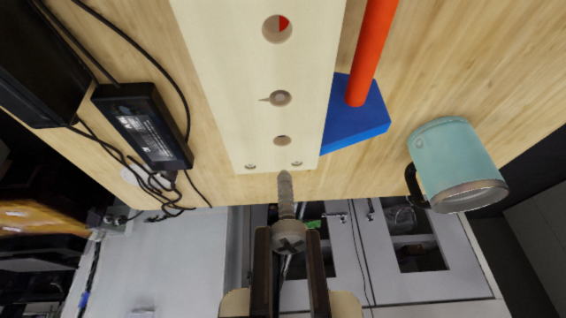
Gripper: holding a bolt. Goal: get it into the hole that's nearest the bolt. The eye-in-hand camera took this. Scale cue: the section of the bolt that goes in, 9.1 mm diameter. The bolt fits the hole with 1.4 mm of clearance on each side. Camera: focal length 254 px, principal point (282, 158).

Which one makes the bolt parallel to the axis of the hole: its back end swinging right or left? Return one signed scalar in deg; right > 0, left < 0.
0

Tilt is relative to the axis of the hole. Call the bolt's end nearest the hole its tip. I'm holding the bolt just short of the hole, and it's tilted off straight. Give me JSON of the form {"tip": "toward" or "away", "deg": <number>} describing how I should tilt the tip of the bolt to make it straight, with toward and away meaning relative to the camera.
{"tip": "toward", "deg": 17}

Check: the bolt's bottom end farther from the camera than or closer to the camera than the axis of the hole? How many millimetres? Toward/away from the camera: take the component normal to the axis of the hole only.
4.5 mm closer

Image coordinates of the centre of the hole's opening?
(282, 141)

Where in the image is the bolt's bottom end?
(284, 172)

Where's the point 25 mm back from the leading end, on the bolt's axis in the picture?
(286, 204)

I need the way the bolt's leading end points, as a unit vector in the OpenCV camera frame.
[-0.05, -0.65, 0.76]

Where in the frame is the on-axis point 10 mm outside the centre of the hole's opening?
(283, 153)

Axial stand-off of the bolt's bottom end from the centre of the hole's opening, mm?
27.9 mm

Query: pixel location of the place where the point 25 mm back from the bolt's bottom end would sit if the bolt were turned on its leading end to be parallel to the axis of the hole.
(286, 211)

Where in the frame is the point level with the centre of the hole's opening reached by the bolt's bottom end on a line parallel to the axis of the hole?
(281, 137)
